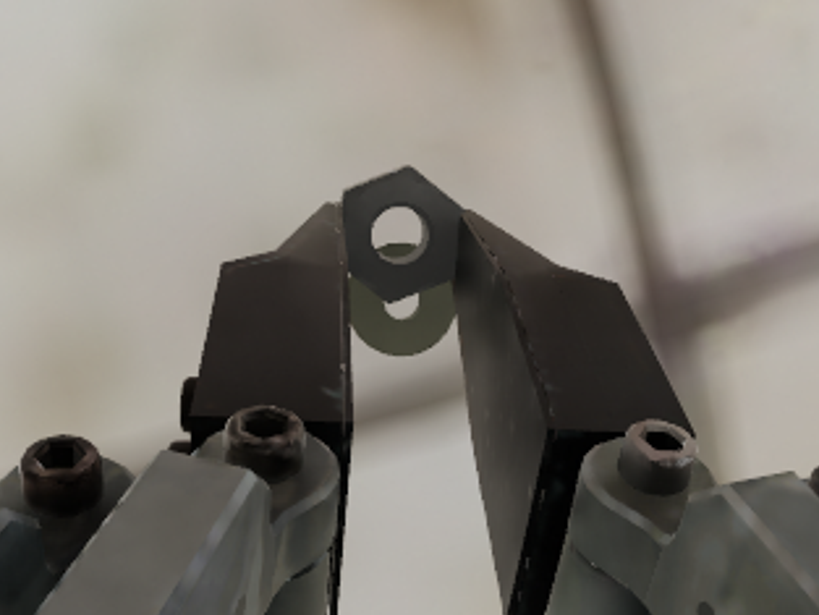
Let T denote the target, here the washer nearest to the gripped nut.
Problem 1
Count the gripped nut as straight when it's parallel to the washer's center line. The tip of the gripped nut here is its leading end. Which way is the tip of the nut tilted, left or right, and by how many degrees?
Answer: Right, 8 degrees
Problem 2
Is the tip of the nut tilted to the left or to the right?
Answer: The tip is tilted to the right.
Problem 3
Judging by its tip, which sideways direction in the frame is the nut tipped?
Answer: Right
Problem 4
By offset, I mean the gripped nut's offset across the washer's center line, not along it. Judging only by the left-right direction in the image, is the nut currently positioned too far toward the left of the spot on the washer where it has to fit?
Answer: Yes
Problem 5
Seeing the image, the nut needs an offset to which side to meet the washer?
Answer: The right
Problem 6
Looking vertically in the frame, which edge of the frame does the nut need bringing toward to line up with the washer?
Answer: The bottom edge
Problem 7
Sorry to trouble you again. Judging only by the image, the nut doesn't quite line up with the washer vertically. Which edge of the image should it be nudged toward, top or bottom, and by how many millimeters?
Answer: Bottom, 9.5 mm
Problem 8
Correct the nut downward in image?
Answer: Yes
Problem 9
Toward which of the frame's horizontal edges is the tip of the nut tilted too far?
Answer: Toward the top edge
